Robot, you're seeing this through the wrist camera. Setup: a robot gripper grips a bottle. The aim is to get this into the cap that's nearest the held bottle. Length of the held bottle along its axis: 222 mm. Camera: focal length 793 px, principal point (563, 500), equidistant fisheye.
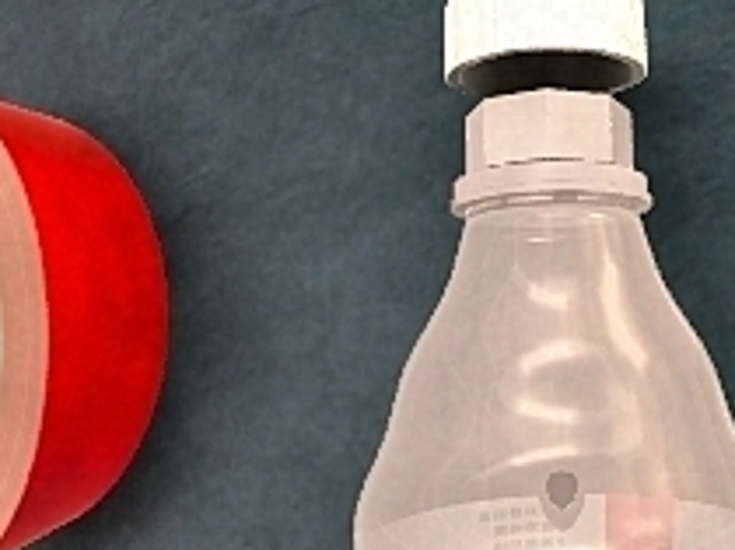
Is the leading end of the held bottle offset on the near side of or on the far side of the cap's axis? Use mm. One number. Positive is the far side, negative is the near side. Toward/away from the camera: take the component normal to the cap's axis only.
2.9

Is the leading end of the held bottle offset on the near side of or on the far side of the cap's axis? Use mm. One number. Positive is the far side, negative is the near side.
2.9

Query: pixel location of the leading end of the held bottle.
(548, 113)

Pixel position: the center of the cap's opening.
(546, 76)

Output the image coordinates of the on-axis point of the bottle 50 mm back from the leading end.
(557, 419)

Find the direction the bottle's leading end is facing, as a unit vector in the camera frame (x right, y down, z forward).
[-0.03, -0.98, -0.21]

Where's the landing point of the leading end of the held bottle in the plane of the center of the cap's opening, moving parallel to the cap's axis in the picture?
(546, 81)

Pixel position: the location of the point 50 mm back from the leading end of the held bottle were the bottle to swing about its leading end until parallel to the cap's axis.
(558, 417)

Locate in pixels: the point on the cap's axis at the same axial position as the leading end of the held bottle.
(547, 109)

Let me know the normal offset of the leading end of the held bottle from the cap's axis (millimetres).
2.9 mm
